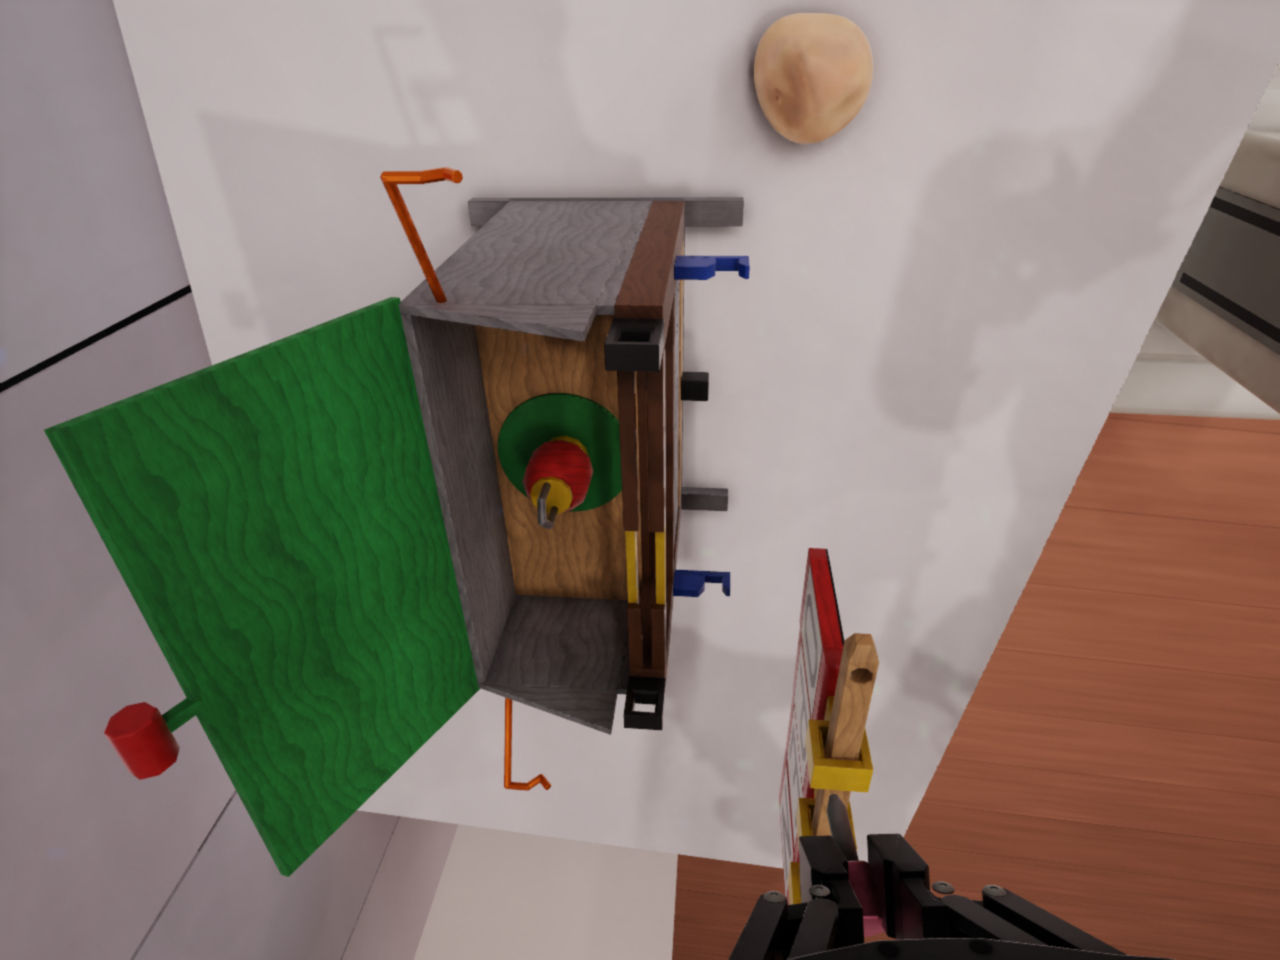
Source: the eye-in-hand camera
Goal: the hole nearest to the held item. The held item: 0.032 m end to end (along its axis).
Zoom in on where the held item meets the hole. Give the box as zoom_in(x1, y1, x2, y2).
zoom_in(620, 620, 960, 960)
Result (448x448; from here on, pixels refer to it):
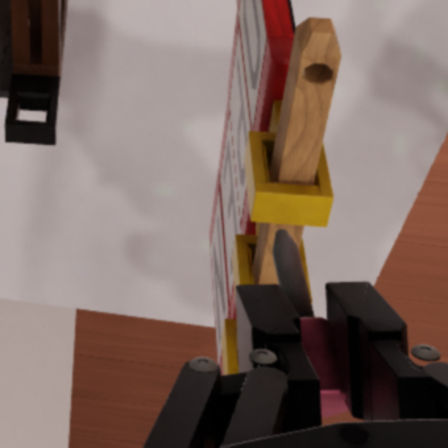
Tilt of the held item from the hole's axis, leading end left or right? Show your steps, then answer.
Leading end at (280, 230)
20 mm back along its center line: (304, 335)
If it were straight, that would be at (294, 327)
The difference has a component of 8.3 px right
At about 5.48 px/mm, that's 8.3 / 5.48 = 1.5 mm
Its tail end leans asin(1.5 / 20) = 4° that way, so its leading end points left
Final answer: left
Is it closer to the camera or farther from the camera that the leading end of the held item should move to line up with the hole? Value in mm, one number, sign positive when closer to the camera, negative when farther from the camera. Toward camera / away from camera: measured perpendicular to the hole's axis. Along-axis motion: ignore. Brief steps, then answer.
Leading end at (280, 230), hole at (317, 73)
Gap along the axis ≈ 35.3 mm
Pushed straight in, it lands at (262, 94)
Its miss has a component of 14.8 px farther from the camera
Scale that way ≈ 2.99 px/mm
Offset = 14.8 / 2.99 = 4.9 mm
Final answer: 4.9
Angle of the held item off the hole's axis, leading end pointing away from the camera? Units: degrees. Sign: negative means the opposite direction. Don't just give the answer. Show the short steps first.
If it were straight, the held item would be seen about 56° from end-on
It's seen about 65° from end-on
Its tail end leans 65 - 56 = 9° farther from the camera, so its leading end points closer to the camera
Final answer: -9
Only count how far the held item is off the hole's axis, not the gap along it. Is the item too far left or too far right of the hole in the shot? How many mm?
Left, 13.1 mm
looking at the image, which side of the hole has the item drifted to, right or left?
left
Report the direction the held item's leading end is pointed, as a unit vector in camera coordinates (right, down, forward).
[-0.02, -0.66, 0.75]
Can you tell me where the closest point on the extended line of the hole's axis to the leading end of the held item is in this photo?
(345, 211)
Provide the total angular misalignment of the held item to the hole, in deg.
10°
